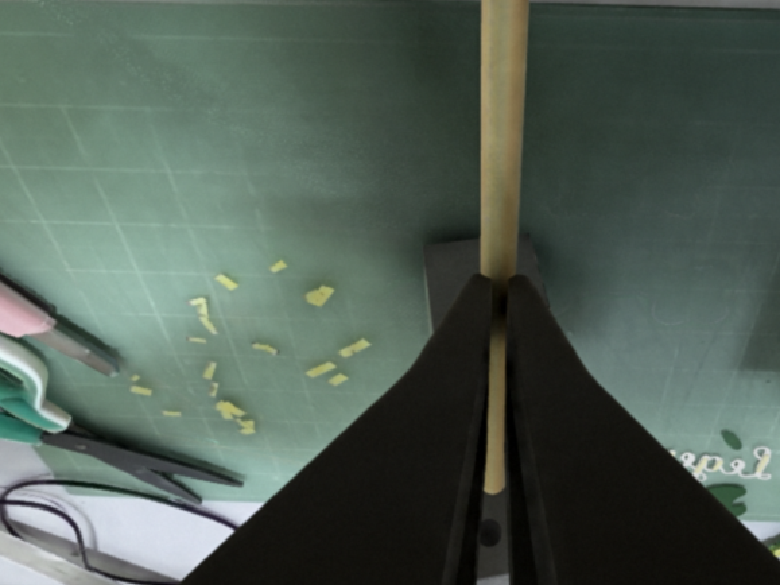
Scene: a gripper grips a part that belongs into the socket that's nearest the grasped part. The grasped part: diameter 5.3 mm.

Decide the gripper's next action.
Move the part 0.6 mm to the left and 1.9 mm further from the camera. Then guide it straight in.
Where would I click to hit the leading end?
[492, 482]
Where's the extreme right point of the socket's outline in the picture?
[502, 532]
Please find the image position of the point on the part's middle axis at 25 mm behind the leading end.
[494, 417]
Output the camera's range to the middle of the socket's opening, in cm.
19.5 cm
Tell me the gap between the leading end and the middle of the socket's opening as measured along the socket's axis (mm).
29.2
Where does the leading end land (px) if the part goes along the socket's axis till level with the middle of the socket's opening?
[491, 541]
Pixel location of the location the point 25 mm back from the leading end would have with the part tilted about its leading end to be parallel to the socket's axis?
[493, 418]
